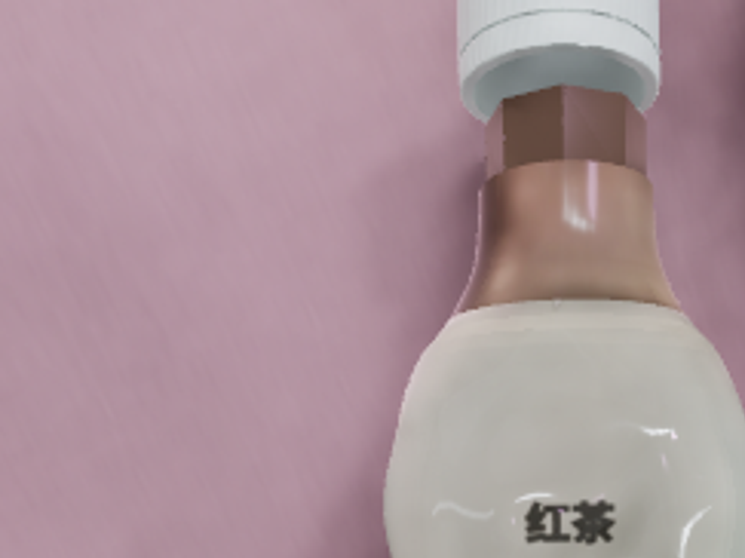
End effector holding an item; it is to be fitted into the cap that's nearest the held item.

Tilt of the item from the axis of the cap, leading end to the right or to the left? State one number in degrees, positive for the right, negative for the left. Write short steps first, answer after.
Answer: Leading end at (565, 123)
50 mm back along its center line: (568, 442)
If it were straight, that would be at (570, 442)
The difference has a component of 1.8 px to the left
At about 5.86 px/mm, that's 1.8 / 5.86 = 0.3 mm
Its tail end leans asin(0.3 / 50) = 0° that way
So: 0
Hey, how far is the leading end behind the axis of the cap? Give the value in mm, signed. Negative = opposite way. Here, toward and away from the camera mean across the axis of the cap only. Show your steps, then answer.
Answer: Leading end at (565, 123), cap at (559, 96)
Gap along the axis ≈ 3.0 mm
Pushed straight in, it lands at (564, 102)
Its miss has a component of 6.3 px away from the viewer
Scale that way ≈ 2.93 px/mm
Offset = 6.3 / 2.93 = 2.2 mm
So: +2.2
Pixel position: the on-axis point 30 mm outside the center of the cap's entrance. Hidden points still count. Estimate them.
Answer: (562, 298)
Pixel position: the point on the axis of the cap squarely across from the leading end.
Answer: (559, 117)
